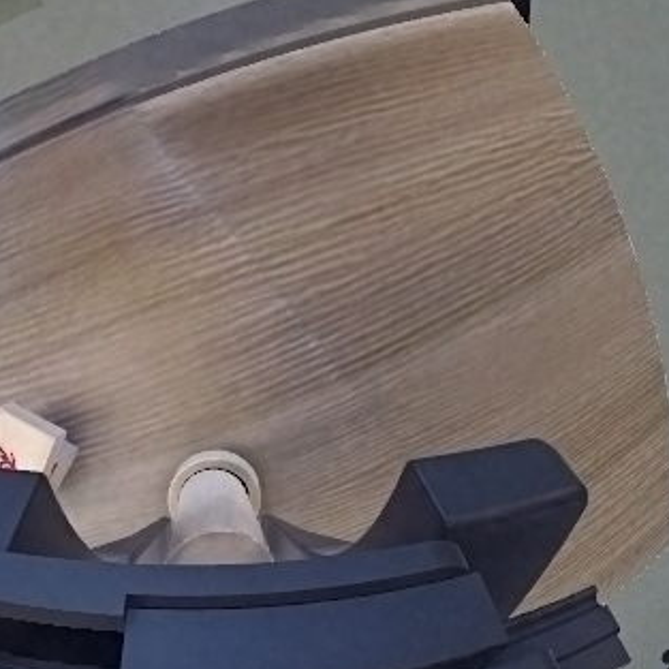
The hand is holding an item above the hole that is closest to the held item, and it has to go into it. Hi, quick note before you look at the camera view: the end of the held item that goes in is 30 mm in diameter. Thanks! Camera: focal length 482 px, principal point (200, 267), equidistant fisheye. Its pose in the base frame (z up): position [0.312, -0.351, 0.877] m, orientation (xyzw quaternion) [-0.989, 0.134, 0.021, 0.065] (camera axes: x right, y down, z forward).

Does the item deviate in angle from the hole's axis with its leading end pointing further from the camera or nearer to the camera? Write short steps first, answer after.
If it were straight, the item would be seen about 21° from end-on
It's seen about 14° from end-on
Its tail end leans 21 - 14 = 7° nearer to the camera, so its leading end points further from the camera
Answer: further
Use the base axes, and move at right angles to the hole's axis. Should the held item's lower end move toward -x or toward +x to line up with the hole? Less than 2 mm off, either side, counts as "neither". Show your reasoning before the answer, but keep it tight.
Move to the right ≈ 0.4 mm, along [0.94, -0.34, 0.00]
Move further from the camera ≈ 1.6 mm, along [-0.34, -0.94, 0.00]
x: 0.4 × 0.94 + 1.6 × -0.34 = -0.2 mm
Answer: neither
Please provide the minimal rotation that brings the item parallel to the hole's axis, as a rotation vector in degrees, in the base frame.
[6, -5, 0]
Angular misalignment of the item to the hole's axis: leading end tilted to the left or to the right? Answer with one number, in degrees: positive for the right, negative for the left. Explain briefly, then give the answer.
Leading end at (213, 501)
50 mm back along its center line: (215, 535)
If it were straight, that would be at (207, 550)
The difference has a component of 6.3 px to the right
At about 2.93 px/mm, that's 6.3 / 2.93 = 2.2 mm
Its tail end leans asin(2.2 / 50) = 3° that way, so its leading end points to the left
Answer: -3
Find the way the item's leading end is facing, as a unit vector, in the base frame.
[-0.08, -0.10, -0.99]
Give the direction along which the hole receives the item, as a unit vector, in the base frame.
[0.00, 0.00, -1.00]
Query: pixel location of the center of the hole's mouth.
(214, 501)
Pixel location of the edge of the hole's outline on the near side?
(217, 467)
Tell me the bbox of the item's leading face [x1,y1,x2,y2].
[179, 469, 247, 532]
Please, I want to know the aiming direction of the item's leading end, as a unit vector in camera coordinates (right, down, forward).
[0.01, 0.24, 0.97]
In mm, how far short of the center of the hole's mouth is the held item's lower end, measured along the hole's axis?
Hard to tell from this far: roughly 2 to 25 mm. A closer look would help.
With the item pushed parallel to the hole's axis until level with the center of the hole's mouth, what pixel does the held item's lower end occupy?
(213, 498)
